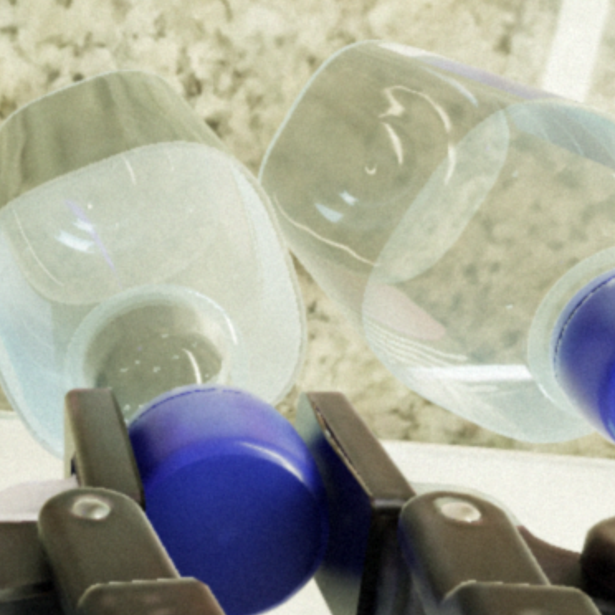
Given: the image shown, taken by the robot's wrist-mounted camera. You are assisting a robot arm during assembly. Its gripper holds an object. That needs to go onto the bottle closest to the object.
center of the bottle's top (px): (168, 414)
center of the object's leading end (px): (201, 467)
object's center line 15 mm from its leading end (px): (217, 515)
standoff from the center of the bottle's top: 16.7 mm
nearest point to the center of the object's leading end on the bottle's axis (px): (181, 458)
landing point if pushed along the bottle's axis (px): (186, 422)
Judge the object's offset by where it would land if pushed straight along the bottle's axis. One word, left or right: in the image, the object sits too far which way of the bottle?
right
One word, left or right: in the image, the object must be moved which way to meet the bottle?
left
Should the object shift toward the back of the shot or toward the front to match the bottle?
Toward the front
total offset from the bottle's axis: 3.3 mm
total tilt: 0.5°
